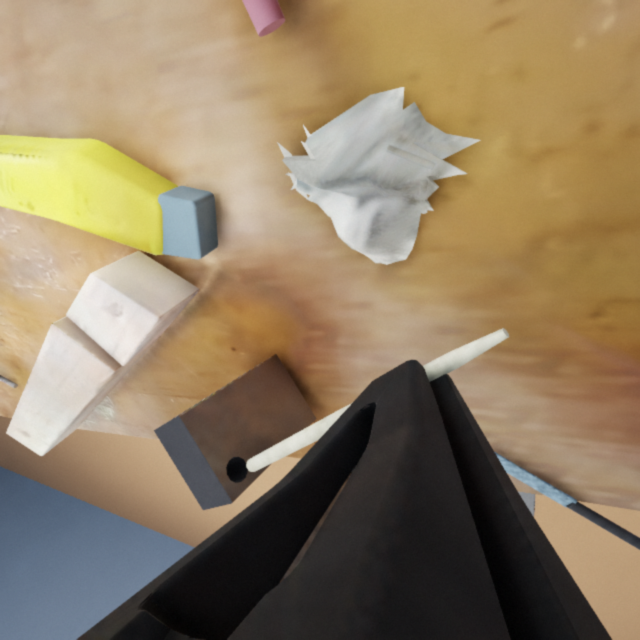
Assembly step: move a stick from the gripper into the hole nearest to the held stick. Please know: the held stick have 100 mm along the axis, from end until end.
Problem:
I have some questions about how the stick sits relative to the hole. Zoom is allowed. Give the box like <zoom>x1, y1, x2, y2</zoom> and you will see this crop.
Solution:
<zoom>200, 400, 320, 520</zoom>
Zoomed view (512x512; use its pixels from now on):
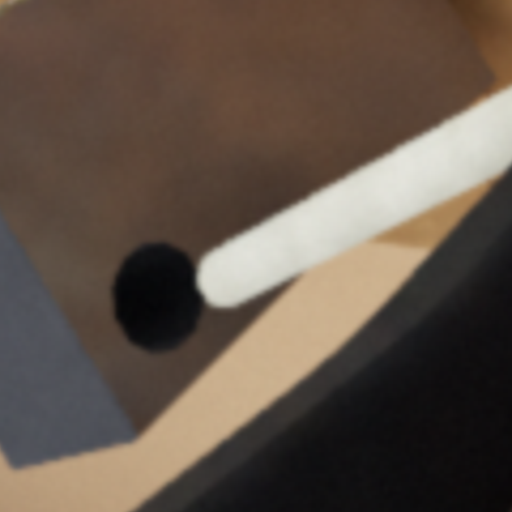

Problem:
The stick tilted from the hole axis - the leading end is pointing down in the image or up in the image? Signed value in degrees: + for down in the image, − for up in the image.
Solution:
5

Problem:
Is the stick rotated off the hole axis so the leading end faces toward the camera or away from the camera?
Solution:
Away

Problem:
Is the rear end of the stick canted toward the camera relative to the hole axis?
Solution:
Yes

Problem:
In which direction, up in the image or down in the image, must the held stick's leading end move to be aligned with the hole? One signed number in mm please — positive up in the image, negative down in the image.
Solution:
0.3

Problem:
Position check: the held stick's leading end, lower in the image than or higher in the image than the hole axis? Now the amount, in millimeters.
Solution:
Lower, 0.3 mm

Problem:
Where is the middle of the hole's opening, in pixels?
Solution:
(158, 296)

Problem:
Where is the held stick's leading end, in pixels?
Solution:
(222, 278)

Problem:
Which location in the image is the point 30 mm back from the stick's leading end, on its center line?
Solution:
(425, 171)

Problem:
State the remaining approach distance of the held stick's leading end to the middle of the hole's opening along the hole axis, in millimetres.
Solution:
9.5 mm

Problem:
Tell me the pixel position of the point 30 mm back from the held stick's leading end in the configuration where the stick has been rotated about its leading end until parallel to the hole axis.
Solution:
(453, 201)

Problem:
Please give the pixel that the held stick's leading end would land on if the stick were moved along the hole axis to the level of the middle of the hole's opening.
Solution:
(162, 298)

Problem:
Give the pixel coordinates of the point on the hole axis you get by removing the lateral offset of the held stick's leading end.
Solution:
(219, 276)
